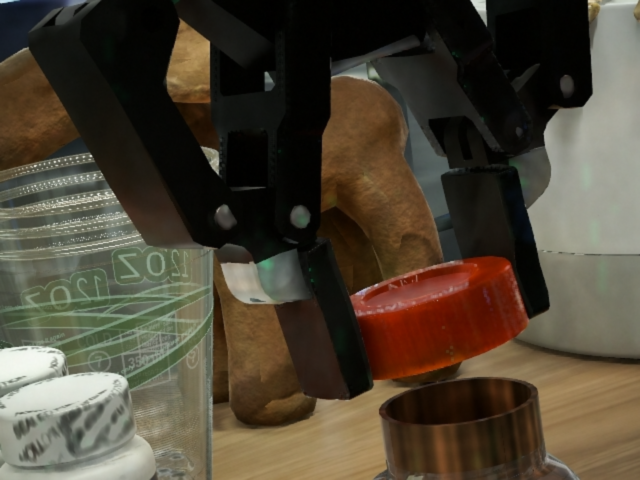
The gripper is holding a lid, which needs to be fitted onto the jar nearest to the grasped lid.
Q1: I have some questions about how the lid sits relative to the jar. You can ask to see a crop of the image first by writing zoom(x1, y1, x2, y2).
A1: zoom(270, 170, 580, 480)
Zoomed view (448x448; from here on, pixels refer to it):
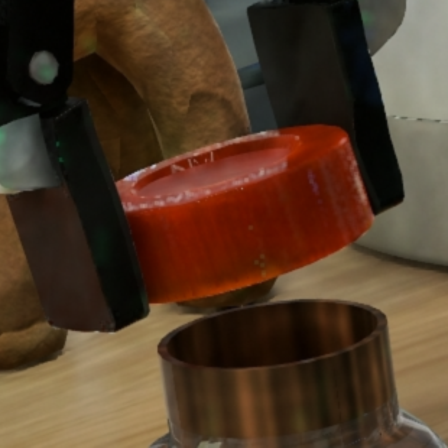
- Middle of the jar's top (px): (271, 333)
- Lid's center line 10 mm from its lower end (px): (224, 198)
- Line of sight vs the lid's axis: 78°
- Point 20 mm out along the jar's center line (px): (255, 213)
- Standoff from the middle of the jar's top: 12 mm
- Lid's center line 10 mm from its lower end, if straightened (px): (233, 196)
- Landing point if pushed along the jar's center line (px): (252, 328)

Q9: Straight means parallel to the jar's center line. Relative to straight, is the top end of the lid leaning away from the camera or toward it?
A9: It leans 3 degrees away from the camera.

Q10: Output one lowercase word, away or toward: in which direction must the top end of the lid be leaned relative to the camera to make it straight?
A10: toward

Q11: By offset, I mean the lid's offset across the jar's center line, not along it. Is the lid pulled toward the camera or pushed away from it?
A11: pushed
